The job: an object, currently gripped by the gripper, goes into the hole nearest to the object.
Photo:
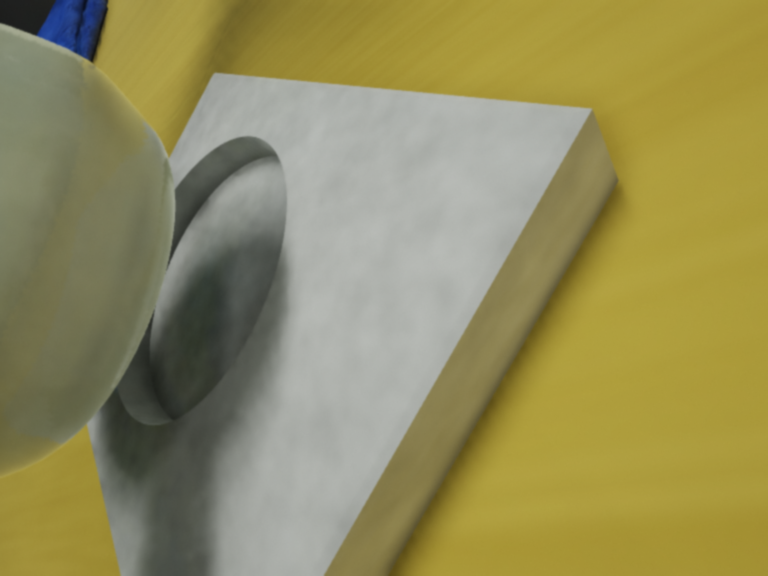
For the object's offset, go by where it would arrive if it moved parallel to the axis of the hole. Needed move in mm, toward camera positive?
-7.0 mm
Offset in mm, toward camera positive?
7.0 mm
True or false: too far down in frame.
True
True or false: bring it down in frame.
False
